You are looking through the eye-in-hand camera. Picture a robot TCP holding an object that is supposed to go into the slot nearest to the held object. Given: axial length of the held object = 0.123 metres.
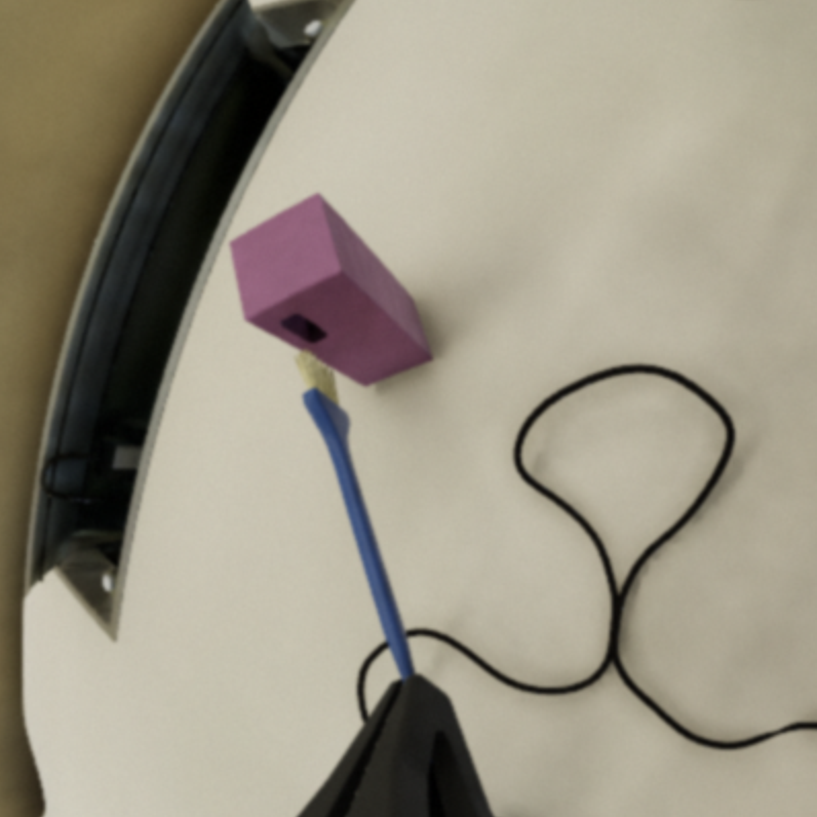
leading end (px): (314, 362)
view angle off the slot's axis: 62°
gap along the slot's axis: 14 mm
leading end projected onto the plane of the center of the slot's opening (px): (304, 325)
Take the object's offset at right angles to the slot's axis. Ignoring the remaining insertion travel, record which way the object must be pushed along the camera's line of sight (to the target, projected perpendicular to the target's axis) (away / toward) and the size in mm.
Away, 3 mm
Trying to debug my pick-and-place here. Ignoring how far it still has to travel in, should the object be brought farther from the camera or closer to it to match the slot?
Farther
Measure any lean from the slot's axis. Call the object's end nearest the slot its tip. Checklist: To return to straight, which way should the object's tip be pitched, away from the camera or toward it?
The tip should be pitched 14° toward the camera.
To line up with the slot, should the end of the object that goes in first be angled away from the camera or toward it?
toward
